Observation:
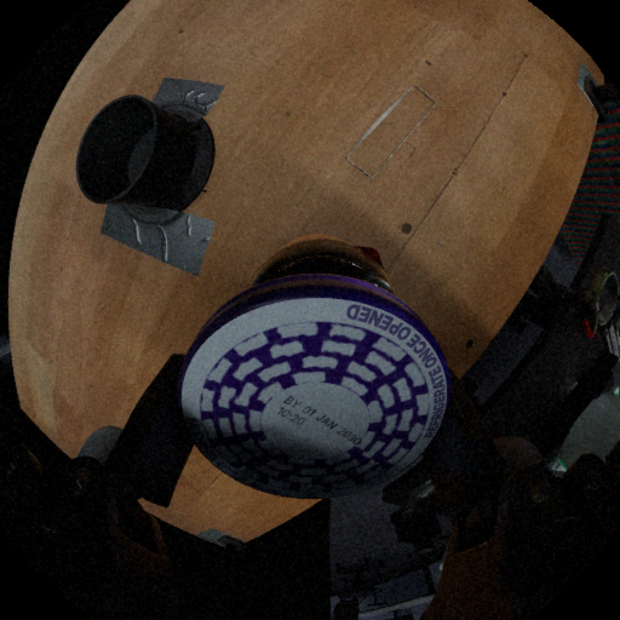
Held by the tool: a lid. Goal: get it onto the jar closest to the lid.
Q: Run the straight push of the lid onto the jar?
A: Not yet. Shift the lid 3.4 mm to the right and 2.5 mm nearer to the camera. Then guide it straight on.
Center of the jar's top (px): (324, 353)
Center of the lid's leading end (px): (314, 405)
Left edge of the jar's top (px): (235, 356)
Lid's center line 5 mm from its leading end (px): (315, 419)
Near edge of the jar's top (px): (320, 260)
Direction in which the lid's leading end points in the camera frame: [-0.01, -0.33, 0.94]
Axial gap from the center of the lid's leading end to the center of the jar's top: 23.9 mm
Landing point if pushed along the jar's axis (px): (314, 360)
